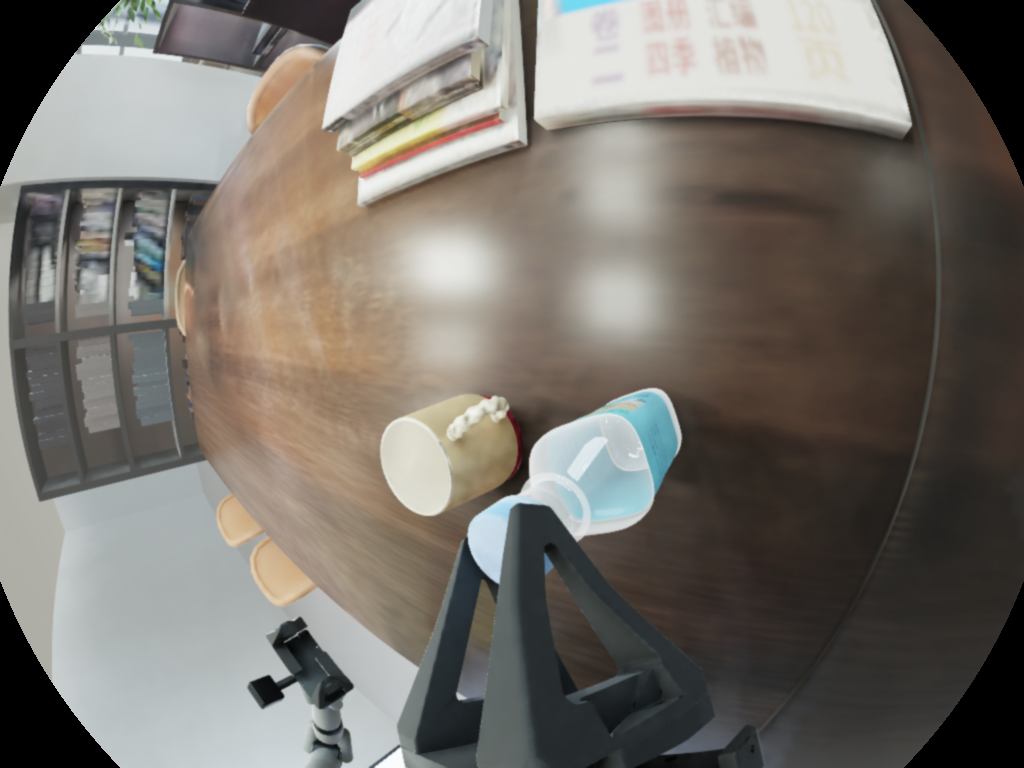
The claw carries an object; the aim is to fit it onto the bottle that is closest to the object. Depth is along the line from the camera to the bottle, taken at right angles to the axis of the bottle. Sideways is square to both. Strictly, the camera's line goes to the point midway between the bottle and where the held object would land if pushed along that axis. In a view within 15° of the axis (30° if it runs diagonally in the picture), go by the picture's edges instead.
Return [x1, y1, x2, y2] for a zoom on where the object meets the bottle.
[470, 440, 610, 580]
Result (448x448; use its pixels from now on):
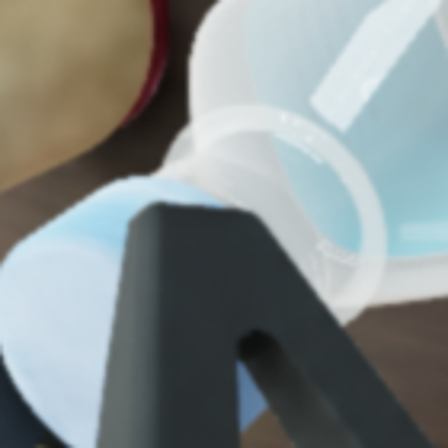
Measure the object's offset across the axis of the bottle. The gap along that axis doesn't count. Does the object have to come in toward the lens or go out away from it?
out
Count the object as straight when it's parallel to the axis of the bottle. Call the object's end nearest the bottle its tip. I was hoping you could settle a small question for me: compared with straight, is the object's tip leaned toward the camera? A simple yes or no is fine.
Yes
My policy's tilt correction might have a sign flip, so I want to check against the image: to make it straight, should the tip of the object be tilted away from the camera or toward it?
The tip should be tilted away from the camera.
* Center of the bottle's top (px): (200, 282)
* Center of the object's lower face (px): (183, 297)
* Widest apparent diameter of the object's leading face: 271 px
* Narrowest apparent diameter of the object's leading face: 187 px
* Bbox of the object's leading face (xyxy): [75, 174, 303, 411]
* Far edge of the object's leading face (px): (116, 352)
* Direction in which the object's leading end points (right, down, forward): [0.59, -0.18, 0.79]
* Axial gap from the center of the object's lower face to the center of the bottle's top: 4.7 mm
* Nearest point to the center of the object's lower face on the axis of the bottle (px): (178, 300)
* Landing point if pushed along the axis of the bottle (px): (204, 279)
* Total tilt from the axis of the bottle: 3.5°
